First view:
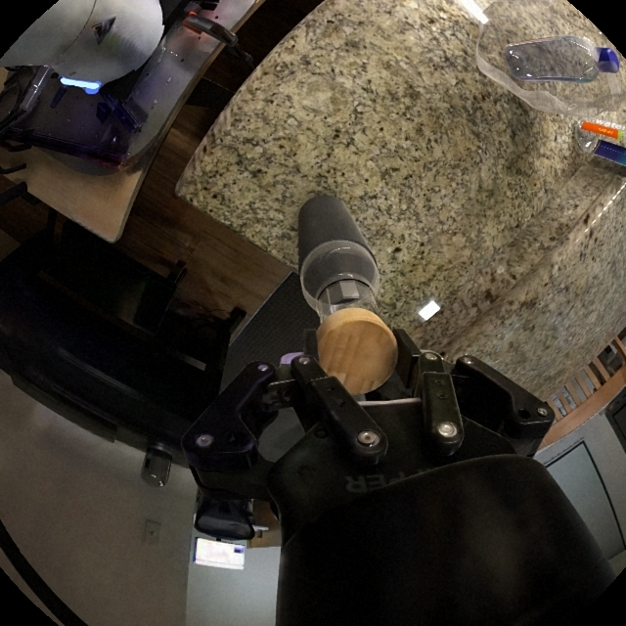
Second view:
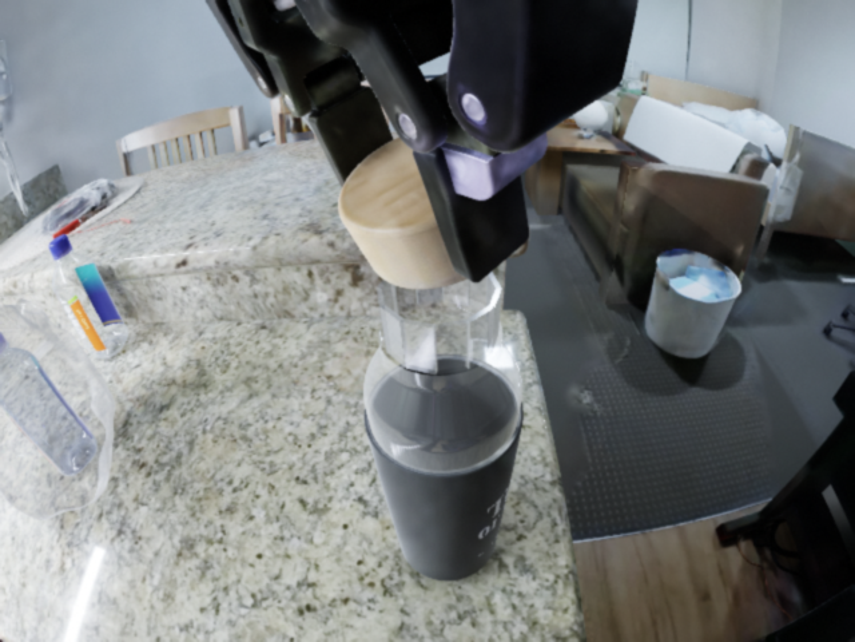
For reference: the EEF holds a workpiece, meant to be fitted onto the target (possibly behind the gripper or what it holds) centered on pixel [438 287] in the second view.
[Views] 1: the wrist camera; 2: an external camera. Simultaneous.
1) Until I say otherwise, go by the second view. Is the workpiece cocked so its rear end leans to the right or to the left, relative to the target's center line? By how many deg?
left, 17°
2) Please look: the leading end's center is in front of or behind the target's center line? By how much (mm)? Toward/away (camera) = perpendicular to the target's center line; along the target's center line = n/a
in front, 2 mm
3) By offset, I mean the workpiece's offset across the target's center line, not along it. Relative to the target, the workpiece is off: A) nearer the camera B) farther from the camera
A
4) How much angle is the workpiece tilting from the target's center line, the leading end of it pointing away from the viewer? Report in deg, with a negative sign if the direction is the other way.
+15
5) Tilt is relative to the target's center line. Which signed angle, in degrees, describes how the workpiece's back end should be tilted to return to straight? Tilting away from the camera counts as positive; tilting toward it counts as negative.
+15°
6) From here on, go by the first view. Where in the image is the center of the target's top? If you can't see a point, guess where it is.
[350, 320]
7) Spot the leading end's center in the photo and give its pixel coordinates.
[351, 344]
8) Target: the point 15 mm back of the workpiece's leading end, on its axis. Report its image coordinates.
[355, 353]
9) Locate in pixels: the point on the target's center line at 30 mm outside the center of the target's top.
[357, 350]
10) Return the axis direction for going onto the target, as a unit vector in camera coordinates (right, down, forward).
[-0.05, -0.61, 0.79]
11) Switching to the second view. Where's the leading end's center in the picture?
[442, 227]
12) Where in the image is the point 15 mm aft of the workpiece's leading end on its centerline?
[425, 190]
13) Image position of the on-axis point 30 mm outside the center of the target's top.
[434, 207]
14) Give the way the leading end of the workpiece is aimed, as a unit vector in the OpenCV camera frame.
[0.33, 0.55, 0.76]
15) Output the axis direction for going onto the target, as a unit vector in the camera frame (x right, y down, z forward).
[0.05, 0.78, 0.63]
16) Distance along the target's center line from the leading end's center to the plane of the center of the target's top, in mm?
24 mm
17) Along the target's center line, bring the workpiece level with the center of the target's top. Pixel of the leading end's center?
[444, 290]
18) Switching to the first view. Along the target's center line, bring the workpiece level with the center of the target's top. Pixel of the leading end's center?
[346, 321]
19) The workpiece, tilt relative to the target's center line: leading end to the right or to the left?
left
